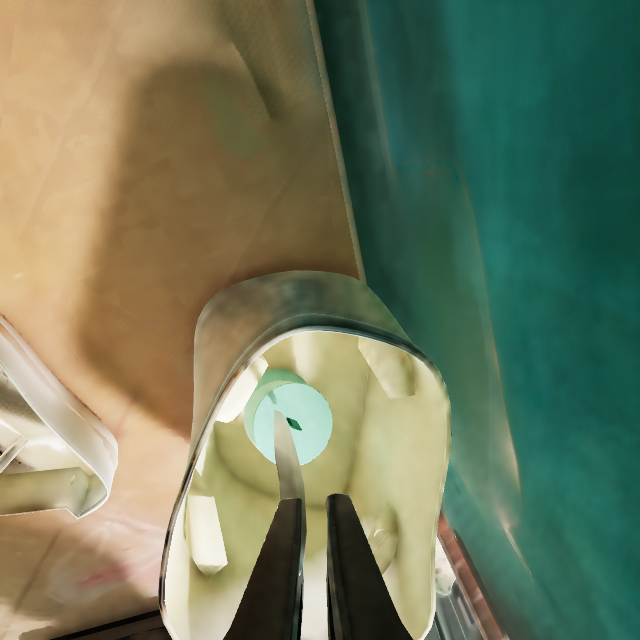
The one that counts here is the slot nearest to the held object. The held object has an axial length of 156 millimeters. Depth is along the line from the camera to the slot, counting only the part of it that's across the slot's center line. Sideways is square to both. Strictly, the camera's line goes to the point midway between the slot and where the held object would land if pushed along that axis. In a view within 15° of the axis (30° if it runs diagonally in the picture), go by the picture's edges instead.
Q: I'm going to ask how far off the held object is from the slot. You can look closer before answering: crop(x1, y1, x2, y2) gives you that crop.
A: crop(240, 370, 340, 470)
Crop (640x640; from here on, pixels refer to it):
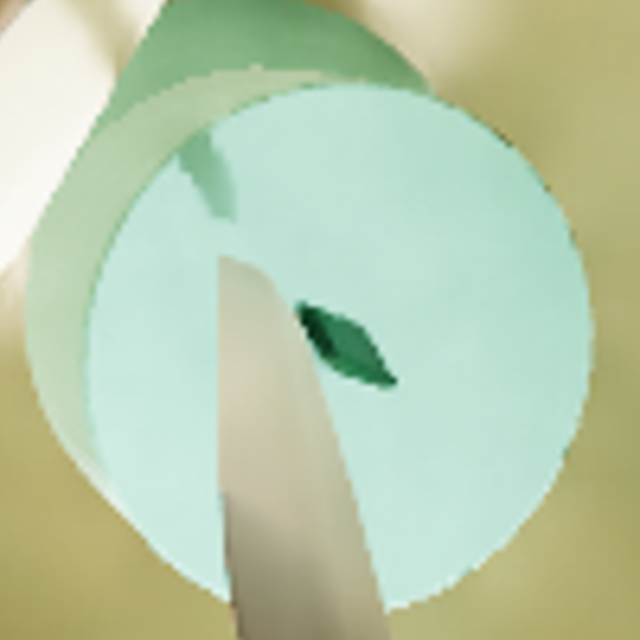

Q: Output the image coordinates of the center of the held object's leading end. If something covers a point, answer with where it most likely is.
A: (256, 279)

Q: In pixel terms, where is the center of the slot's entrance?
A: (345, 347)

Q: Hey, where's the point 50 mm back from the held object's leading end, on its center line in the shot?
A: (271, 402)

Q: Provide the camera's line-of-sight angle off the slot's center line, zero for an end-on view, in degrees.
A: 16.7 deg

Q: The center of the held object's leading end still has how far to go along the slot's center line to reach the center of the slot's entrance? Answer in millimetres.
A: 3.4 mm

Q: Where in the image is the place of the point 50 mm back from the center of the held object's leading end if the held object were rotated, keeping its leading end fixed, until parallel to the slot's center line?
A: (423, 361)

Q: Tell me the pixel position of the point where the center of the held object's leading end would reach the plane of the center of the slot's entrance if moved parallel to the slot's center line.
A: (247, 274)

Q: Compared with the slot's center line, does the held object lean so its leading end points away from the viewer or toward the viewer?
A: away

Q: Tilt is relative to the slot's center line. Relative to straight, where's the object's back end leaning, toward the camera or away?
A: It's leaning toward the camera.

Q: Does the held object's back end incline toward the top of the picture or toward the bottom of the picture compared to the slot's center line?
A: down

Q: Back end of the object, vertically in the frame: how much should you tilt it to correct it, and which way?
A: 7.8°, up

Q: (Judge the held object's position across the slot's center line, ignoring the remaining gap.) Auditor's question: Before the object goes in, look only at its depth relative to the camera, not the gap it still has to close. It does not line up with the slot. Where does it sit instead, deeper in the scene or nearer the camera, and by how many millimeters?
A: Nearer the camera, 10.7 mm

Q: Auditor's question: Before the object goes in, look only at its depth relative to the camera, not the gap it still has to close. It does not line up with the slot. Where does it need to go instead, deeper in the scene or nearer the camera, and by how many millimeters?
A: Deeper in the scene, 10.7 mm
